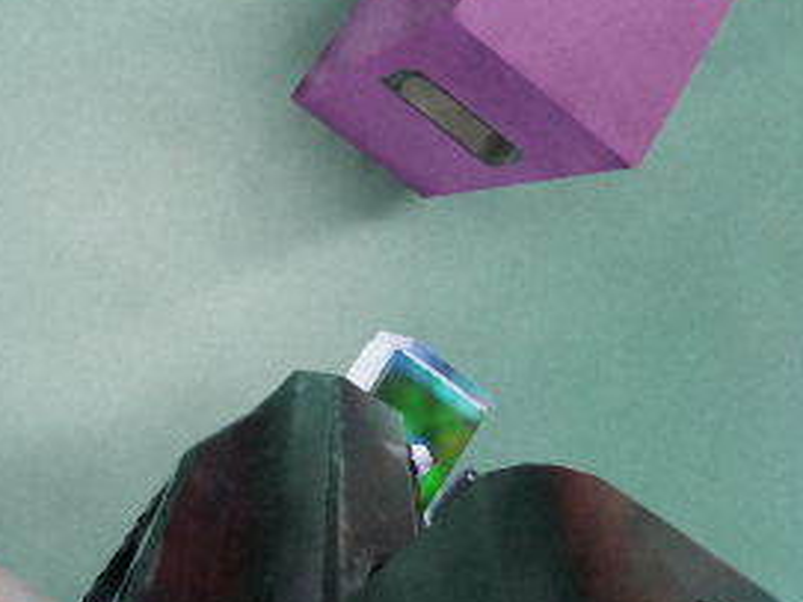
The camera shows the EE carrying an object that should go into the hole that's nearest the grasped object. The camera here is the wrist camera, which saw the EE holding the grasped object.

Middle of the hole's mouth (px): (453, 119)
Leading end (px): (438, 365)
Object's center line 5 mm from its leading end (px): (412, 407)
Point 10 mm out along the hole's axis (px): (405, 193)
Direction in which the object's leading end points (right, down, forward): [0.54, -0.83, 0.15]
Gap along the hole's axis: 24.2 mm
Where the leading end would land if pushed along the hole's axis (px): (557, 171)
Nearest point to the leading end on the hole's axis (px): (333, 305)
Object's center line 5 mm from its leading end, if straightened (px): (412, 407)
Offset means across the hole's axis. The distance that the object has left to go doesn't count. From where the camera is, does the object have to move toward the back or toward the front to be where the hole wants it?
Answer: back
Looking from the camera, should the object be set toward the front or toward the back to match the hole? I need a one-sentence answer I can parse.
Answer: It should be set toward the back.
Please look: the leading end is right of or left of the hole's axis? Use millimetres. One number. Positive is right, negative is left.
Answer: 12.4
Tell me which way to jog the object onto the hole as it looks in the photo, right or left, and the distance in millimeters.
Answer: Left, 12.4 millimeters
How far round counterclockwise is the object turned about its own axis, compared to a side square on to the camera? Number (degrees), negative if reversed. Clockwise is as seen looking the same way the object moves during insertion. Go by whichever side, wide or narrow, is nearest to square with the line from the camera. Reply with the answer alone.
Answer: -27
